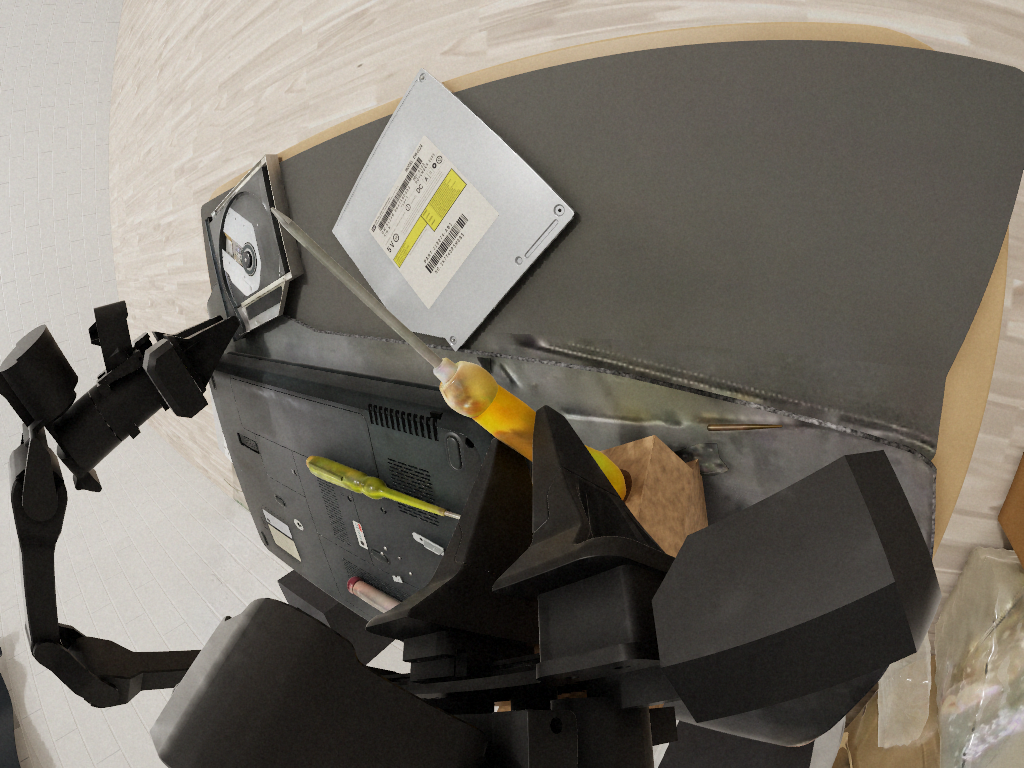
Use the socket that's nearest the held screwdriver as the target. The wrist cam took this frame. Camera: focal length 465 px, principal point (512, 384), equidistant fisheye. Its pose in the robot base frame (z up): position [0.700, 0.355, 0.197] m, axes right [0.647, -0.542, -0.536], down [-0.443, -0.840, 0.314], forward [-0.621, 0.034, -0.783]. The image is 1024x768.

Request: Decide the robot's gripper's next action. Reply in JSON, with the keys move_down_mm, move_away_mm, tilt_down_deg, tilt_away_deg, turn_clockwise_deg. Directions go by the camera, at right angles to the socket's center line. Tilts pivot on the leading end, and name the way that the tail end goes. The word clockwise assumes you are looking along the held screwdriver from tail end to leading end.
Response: {"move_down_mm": 0.0, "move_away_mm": 6.8, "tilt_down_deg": 1, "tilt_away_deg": 0, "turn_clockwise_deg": 0}
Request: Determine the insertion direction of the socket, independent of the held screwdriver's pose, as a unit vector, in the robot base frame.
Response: [0.00, -0.87, -0.48]
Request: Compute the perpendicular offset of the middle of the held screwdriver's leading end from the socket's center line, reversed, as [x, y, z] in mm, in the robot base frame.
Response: [-4.8, 2.3, -4.2]
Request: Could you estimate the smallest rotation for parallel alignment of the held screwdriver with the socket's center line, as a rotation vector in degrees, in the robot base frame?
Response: [1, 0, 0]
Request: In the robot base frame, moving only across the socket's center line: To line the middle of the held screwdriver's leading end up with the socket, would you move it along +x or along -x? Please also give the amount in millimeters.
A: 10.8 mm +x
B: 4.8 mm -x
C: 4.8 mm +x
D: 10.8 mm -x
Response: B
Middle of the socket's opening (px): (609, 492)
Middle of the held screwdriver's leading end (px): (614, 496)
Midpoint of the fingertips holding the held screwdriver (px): (527, 429)
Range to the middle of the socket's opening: 19.1 cm
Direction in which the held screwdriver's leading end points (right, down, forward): [0.73, 0.59, 0.35]
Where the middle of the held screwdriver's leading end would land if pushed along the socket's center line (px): (617, 499)
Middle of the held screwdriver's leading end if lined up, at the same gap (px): (606, 490)
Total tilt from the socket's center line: 1 degree
